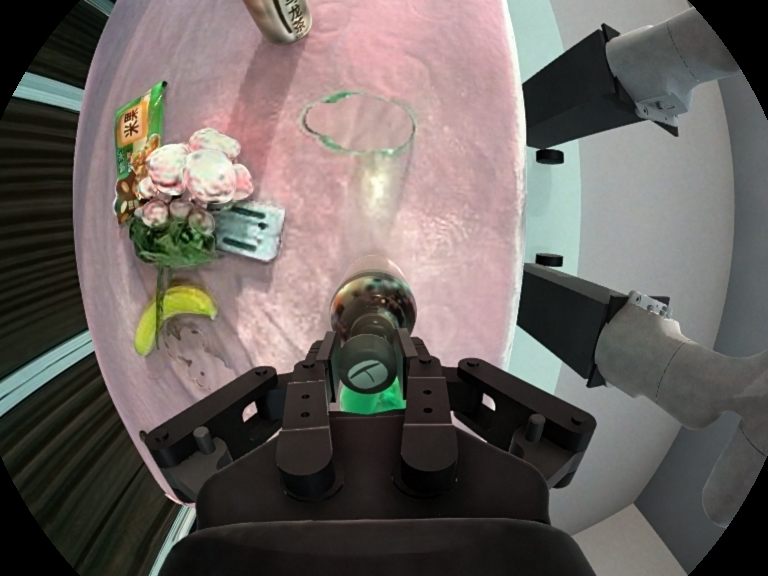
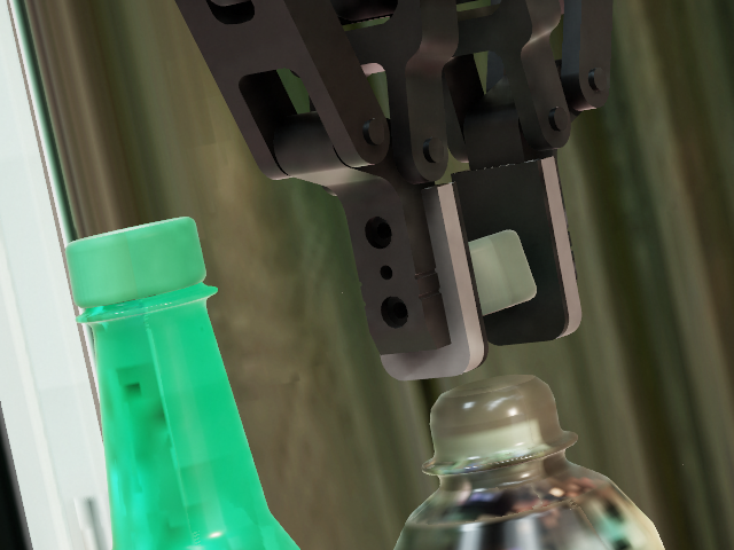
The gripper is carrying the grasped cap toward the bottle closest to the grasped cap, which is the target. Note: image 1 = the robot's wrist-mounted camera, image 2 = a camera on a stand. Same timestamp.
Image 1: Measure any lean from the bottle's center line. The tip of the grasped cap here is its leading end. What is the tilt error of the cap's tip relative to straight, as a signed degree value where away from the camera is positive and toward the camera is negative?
-9°
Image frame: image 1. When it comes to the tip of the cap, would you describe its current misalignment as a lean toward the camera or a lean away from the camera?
Toward
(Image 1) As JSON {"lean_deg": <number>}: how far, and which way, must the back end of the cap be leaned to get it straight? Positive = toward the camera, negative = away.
{"lean_deg": 9}
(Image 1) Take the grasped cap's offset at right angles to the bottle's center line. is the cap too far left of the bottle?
yes
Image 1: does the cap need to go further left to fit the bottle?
no
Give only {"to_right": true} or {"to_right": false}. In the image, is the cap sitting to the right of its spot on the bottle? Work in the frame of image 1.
{"to_right": false}
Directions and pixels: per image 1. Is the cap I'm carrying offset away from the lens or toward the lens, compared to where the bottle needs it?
It's offset away from the lens.
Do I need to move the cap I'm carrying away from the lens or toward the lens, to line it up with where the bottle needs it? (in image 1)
I need to move it toward the lens.
